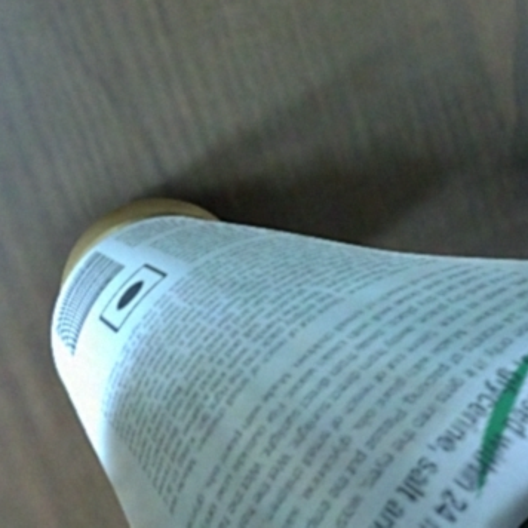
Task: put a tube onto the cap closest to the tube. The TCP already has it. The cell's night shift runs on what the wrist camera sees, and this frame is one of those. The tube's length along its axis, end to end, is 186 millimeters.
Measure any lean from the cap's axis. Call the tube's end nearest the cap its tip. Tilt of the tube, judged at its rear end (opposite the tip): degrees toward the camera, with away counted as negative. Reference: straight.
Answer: 5°
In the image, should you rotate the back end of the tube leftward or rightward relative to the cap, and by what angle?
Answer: Leftward, 12°
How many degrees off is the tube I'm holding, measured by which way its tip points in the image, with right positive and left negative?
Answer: -12°
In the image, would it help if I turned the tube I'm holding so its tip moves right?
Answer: Yes
